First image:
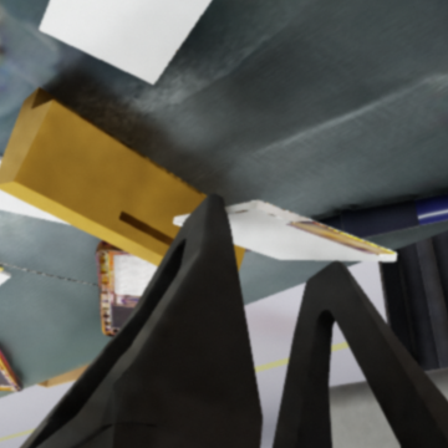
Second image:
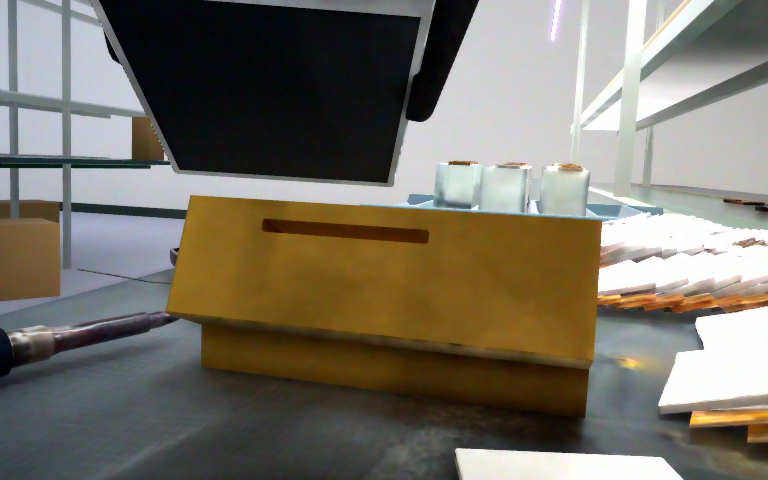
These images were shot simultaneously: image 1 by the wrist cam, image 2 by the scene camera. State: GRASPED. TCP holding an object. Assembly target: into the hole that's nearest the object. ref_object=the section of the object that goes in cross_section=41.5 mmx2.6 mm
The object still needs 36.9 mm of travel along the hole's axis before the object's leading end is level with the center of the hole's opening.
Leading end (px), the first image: (228, 239)
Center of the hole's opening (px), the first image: (164, 238)
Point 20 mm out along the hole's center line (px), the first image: (196, 238)
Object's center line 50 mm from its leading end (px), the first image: (313, 236)
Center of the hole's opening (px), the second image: (342, 230)
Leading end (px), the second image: (285, 176)
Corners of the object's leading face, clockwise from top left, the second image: (176, 164), (393, 176), (393, 188), (175, 175)
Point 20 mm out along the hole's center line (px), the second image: (315, 204)
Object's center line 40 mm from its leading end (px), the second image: (266, 51)
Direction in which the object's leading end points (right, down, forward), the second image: [-0.07, 0.34, 0.94]
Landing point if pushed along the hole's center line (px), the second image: (341, 230)
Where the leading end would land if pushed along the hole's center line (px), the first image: (164, 239)
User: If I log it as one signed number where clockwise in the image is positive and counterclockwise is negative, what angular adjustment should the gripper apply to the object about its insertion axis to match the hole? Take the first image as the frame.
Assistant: 6.4°
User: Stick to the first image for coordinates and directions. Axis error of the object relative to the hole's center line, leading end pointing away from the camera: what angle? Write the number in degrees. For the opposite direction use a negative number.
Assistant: 17.6
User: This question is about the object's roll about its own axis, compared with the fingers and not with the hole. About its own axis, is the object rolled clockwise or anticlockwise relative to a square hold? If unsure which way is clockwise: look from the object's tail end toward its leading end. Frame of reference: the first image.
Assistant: Anticlockwise
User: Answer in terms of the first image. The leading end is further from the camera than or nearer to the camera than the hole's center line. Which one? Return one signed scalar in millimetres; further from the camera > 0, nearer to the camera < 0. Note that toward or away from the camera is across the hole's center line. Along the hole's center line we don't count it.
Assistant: 0.2
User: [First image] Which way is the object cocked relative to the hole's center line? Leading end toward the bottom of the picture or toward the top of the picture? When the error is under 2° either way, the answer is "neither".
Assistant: neither
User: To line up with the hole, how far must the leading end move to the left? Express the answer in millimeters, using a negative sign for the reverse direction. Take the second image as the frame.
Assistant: -0.2
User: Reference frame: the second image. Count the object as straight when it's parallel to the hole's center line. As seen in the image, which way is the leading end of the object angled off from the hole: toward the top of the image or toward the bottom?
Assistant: bottom
